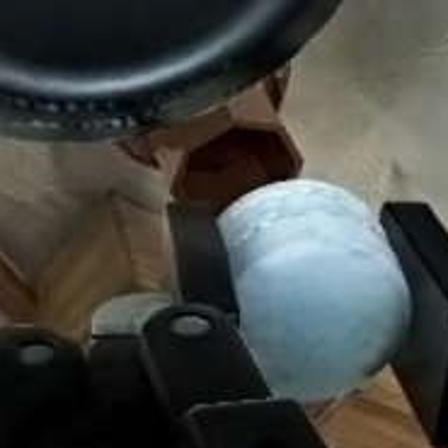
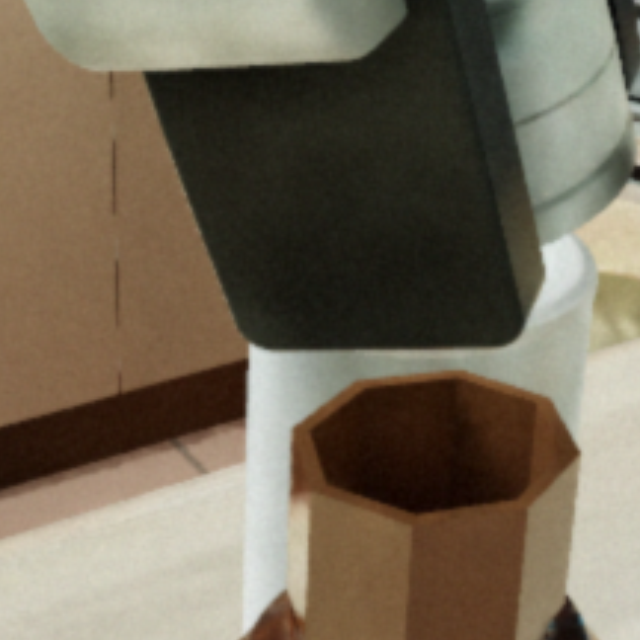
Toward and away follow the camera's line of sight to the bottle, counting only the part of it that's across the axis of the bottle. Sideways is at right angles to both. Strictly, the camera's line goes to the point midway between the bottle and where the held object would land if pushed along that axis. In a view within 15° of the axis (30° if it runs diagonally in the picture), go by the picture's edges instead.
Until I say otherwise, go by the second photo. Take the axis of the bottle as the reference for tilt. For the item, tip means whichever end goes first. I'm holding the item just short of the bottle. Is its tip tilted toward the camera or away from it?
Away from the camera.
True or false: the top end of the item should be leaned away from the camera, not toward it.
True
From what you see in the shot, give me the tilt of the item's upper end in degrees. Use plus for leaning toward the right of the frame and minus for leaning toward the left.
-13°
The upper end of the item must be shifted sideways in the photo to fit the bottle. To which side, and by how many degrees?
Right, 13°
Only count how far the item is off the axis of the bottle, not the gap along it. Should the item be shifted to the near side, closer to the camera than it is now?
Yes
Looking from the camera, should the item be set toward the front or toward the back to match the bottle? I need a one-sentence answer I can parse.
It should be set toward the front.
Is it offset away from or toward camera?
Away
